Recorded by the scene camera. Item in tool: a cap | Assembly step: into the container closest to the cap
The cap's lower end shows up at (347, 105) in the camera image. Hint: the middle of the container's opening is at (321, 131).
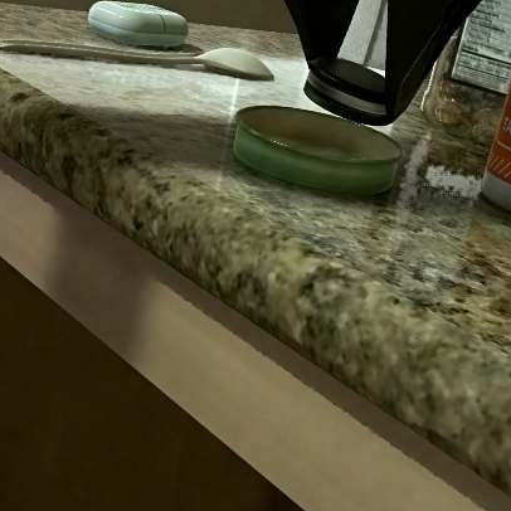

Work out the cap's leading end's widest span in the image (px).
94
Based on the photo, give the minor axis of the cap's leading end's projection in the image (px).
26
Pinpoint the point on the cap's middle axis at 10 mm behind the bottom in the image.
(355, 84)
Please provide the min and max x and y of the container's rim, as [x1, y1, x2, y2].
[240, 106, 400, 159]
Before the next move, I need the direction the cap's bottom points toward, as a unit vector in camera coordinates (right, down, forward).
[-0.37, 0.86, 0.36]
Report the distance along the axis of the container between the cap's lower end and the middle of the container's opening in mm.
12.5 mm
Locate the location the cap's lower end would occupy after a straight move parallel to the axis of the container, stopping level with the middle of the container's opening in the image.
(341, 133)
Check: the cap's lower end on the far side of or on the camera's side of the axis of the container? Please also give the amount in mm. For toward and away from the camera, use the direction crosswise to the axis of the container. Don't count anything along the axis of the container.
Unclear from this view: somewhere between 3.0 mm to the camera's side and 7.0 mm to the far side. A closer look or another angle would help.
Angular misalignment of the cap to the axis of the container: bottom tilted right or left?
left
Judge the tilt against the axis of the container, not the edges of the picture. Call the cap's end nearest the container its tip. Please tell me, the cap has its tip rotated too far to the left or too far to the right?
Too far to the left.
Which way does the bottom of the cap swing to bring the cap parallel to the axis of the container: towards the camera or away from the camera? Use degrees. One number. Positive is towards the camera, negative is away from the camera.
5
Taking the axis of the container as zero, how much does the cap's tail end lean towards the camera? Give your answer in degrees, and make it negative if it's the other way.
5
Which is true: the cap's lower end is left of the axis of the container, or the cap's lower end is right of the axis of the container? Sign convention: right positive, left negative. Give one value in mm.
8.2
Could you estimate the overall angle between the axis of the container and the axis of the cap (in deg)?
9
